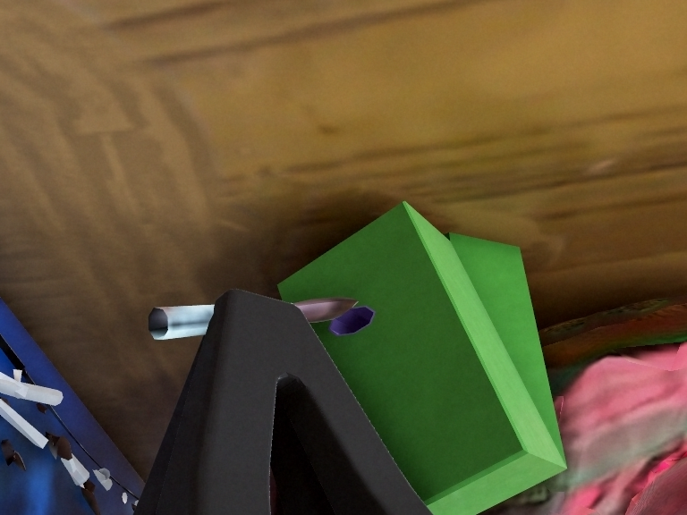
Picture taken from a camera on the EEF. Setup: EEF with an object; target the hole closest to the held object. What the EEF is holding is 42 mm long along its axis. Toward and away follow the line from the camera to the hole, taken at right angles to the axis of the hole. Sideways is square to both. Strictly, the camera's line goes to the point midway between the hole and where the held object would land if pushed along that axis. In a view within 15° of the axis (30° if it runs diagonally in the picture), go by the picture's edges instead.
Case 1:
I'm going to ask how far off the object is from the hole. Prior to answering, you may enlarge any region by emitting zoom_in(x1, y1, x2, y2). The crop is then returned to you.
zoom_in(260, 240, 400, 380)
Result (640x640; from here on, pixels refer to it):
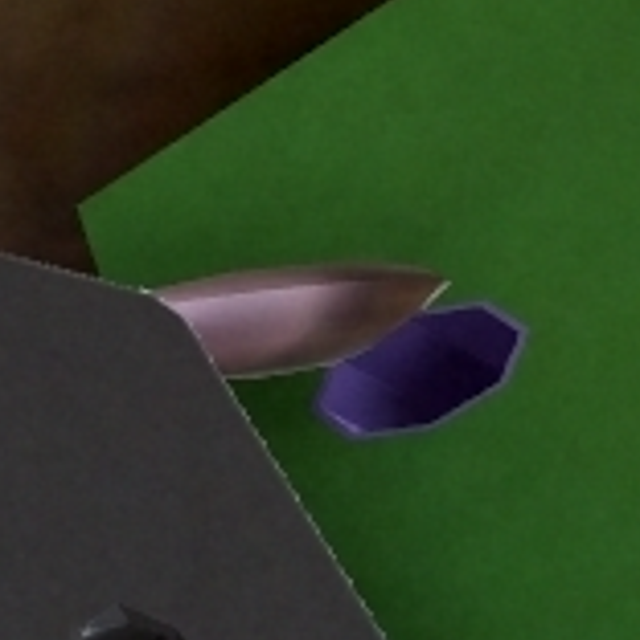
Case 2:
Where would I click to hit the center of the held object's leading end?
[405, 314]
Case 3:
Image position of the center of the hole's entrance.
[418, 370]
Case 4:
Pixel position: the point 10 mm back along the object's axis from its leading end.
[234, 327]
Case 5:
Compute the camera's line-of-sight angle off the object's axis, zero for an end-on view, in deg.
39.6 deg
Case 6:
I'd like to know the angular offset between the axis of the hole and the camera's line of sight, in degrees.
34.0 deg
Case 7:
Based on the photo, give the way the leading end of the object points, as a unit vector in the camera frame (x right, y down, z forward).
[0.64, 0.00, 0.77]
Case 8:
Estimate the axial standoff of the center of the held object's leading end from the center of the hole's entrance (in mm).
2.6 mm
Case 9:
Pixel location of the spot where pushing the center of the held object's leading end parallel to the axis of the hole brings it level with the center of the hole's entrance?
[436, 331]
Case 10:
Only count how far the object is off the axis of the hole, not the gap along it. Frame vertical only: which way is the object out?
Toward the top
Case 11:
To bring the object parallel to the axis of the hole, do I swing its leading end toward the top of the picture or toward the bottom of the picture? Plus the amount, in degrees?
Down, 20.7 deg
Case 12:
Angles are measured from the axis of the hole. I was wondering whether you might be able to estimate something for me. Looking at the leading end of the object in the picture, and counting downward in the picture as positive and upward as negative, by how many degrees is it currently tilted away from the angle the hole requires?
-20.7°
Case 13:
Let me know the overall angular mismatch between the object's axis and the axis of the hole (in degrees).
20.7 deg
